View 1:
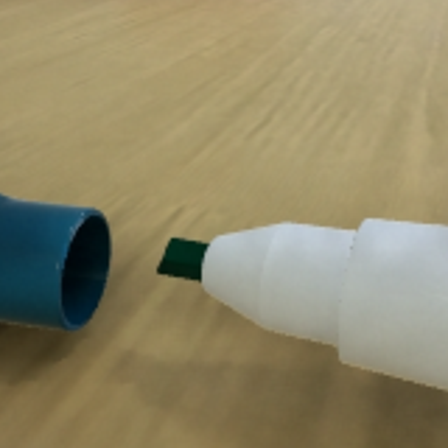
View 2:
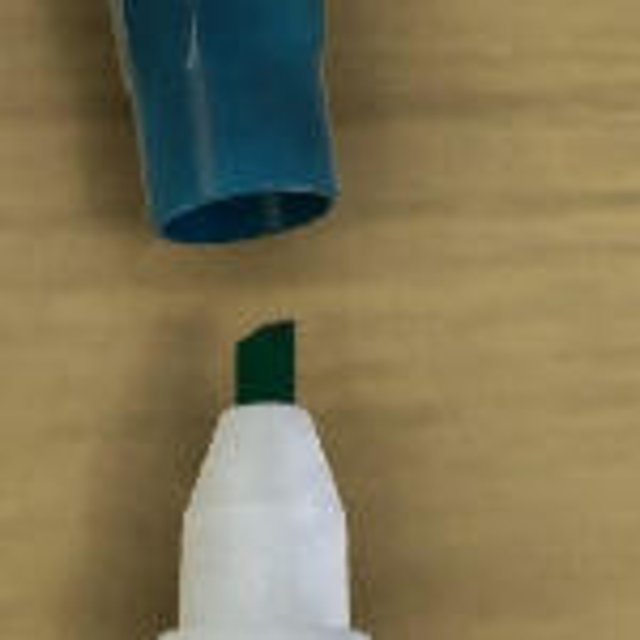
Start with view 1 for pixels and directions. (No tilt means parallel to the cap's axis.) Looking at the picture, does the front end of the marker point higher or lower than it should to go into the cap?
higher
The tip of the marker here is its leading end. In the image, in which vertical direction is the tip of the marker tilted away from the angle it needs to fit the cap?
Up
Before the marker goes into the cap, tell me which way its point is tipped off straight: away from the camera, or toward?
Away
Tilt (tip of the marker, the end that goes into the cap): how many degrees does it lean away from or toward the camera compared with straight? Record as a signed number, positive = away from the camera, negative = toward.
9°
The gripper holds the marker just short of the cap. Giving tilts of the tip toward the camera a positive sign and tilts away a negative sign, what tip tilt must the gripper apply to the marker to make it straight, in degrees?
+9°
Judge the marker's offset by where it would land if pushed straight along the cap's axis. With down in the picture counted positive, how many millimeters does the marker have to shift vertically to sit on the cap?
2.4 mm
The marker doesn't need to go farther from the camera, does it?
Yes, it does.
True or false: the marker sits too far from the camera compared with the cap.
False
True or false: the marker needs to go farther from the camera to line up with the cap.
True
